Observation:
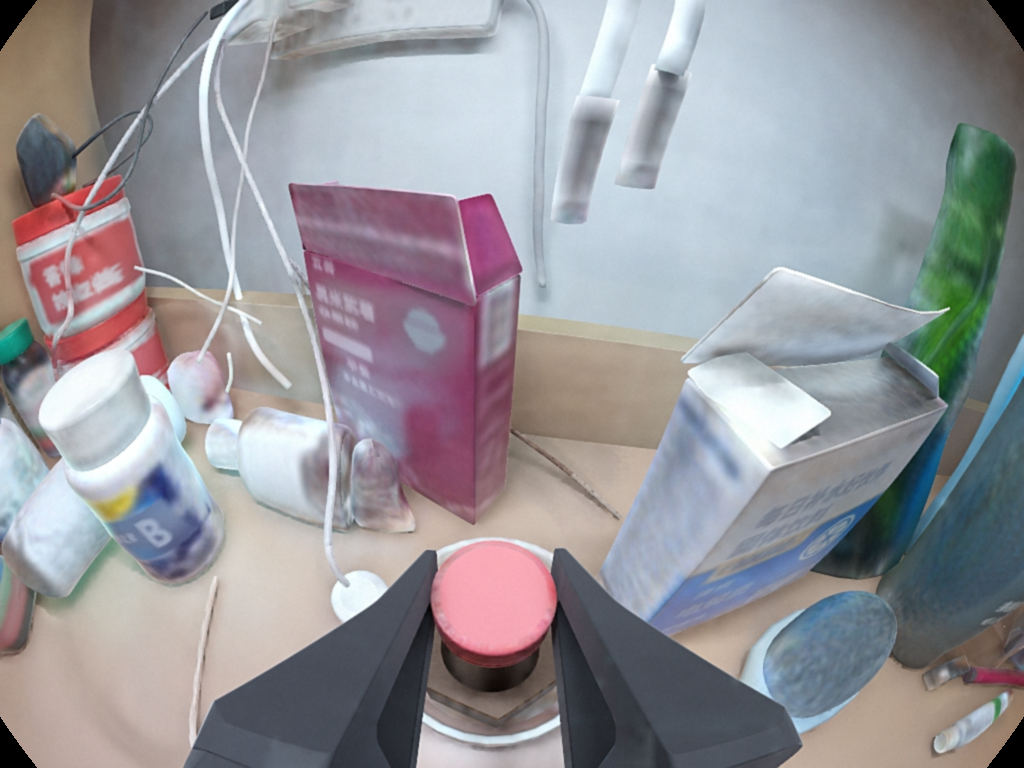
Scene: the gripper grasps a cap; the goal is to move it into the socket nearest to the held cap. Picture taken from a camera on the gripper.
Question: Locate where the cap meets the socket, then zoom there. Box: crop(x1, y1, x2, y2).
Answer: crop(380, 508, 640, 768)
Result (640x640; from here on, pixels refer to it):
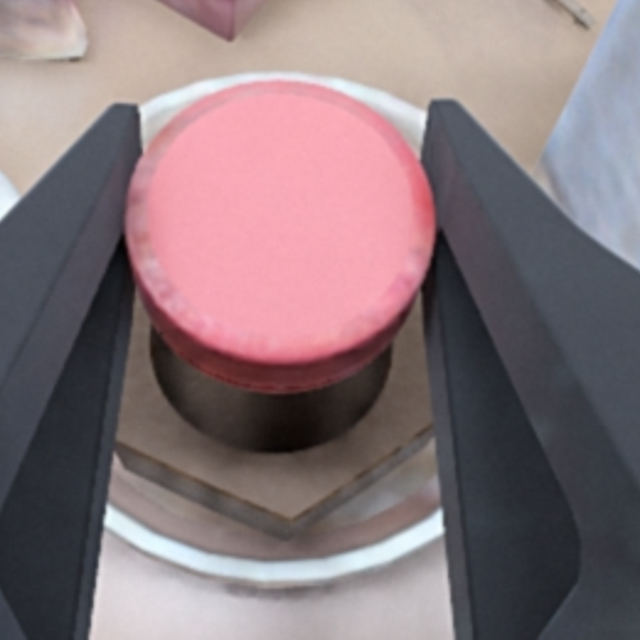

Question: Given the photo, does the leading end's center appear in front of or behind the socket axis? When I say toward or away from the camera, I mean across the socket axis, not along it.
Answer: In front

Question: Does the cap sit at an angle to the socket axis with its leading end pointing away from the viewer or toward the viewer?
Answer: Away
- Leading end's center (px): (277, 259)
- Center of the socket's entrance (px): (271, 341)
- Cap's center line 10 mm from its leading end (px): (279, 233)
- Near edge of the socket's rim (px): (263, 453)
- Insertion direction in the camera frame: [-0.06, 0.80, 0.60]
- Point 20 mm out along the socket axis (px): (274, 297)
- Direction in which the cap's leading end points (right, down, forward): [-0.06, 0.73, 0.68]
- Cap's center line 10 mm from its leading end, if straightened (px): (279, 225)
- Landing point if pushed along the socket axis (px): (270, 351)
